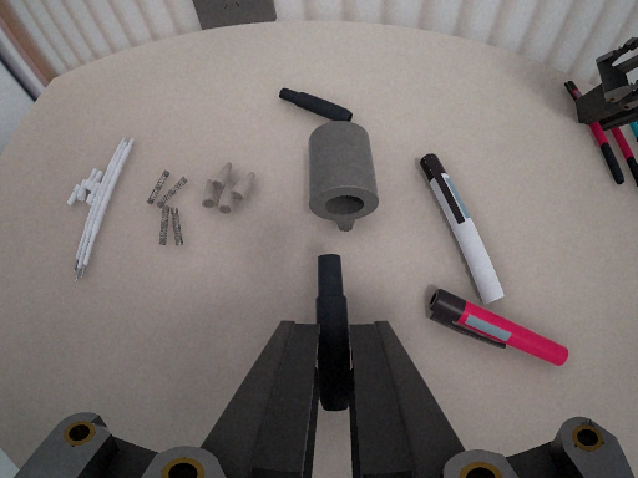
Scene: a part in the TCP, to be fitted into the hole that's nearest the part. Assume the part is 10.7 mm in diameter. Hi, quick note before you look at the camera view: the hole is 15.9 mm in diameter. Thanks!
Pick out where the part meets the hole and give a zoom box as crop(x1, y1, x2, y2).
crop(210, 110, 480, 380)
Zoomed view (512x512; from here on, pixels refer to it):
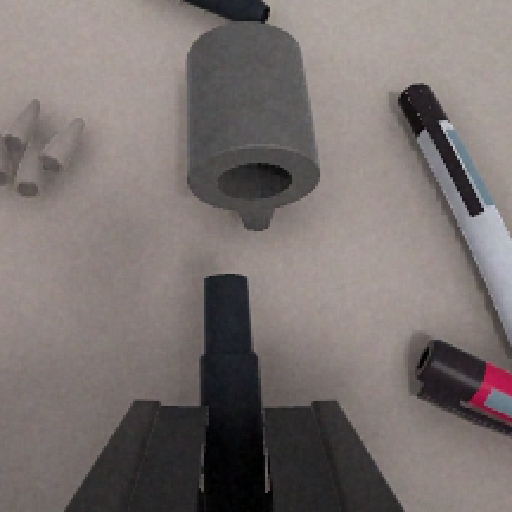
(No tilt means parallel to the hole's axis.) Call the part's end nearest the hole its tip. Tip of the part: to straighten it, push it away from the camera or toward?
Away
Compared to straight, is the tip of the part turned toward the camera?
Yes
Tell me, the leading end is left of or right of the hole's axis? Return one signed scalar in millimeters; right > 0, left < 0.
-7
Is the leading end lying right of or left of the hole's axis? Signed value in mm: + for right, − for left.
-7
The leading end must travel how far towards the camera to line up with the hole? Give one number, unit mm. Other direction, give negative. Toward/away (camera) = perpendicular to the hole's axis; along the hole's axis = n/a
-9
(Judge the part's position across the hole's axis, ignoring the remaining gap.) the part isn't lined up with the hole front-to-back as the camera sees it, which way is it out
forward, toward the camera
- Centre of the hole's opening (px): (254, 182)
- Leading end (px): (225, 279)
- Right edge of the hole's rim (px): (292, 180)
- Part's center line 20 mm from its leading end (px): (230, 392)
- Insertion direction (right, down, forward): [-0.03, -0.92, 0.38]
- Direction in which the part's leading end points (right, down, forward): [-0.04, -0.95, 0.32]
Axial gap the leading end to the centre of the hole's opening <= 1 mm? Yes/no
No
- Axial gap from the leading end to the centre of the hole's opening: 24 mm
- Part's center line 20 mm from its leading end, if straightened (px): (229, 391)
